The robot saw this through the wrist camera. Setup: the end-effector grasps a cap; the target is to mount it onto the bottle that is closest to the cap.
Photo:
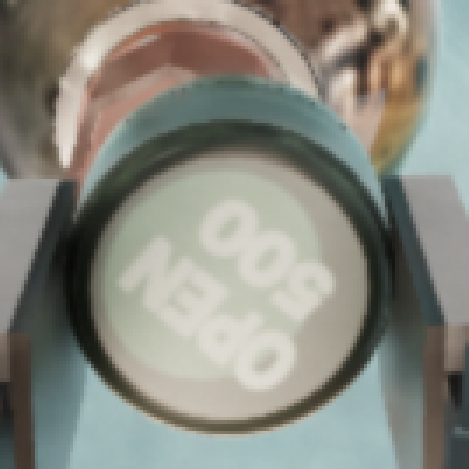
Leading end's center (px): (233, 218)
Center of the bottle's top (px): (179, 175)
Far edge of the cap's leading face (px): (212, 357)
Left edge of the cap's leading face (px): (83, 199)
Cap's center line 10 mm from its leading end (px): (232, 253)
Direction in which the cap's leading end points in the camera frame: [-0.05, -0.21, 0.98]
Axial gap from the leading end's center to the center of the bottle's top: 13 mm
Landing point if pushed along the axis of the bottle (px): (237, 175)
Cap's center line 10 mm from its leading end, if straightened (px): (229, 257)
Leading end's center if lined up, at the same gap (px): (171, 219)
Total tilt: 3°
